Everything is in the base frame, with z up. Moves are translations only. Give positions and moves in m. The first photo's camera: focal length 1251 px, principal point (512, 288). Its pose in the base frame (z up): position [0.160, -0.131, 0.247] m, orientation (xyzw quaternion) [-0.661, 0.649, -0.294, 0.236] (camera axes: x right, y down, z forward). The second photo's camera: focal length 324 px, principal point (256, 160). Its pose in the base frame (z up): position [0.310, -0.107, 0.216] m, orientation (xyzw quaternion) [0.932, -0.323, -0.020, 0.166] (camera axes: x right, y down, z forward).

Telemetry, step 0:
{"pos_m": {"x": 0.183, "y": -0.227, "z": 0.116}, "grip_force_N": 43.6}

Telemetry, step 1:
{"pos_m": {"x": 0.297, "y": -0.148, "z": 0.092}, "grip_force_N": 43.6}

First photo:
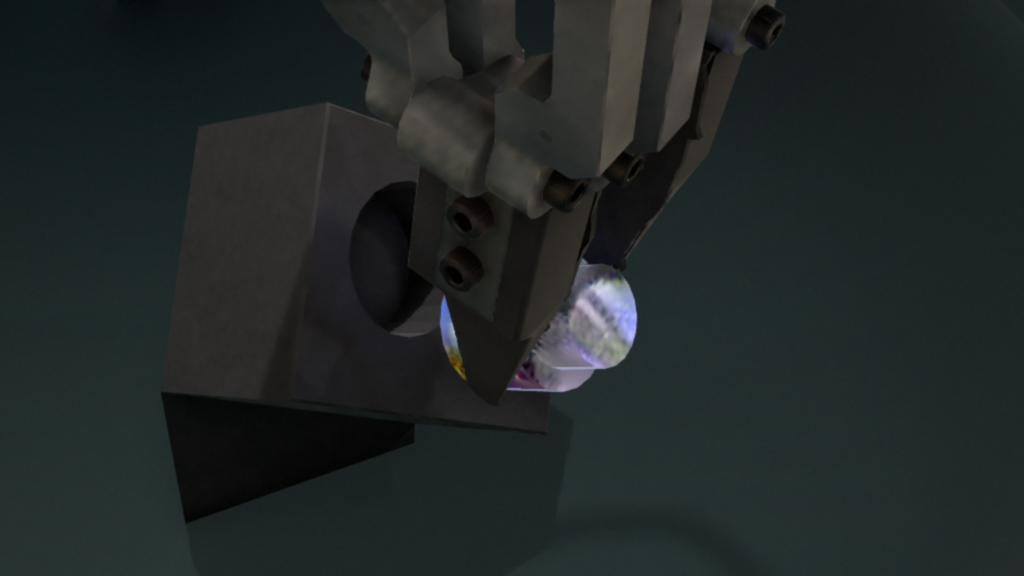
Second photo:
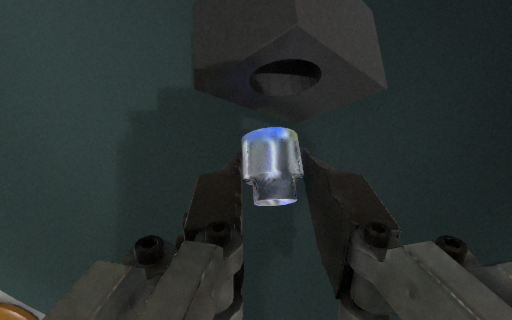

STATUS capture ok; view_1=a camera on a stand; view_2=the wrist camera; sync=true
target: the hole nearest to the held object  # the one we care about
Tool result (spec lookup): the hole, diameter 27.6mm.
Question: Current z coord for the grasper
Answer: 0.092 m
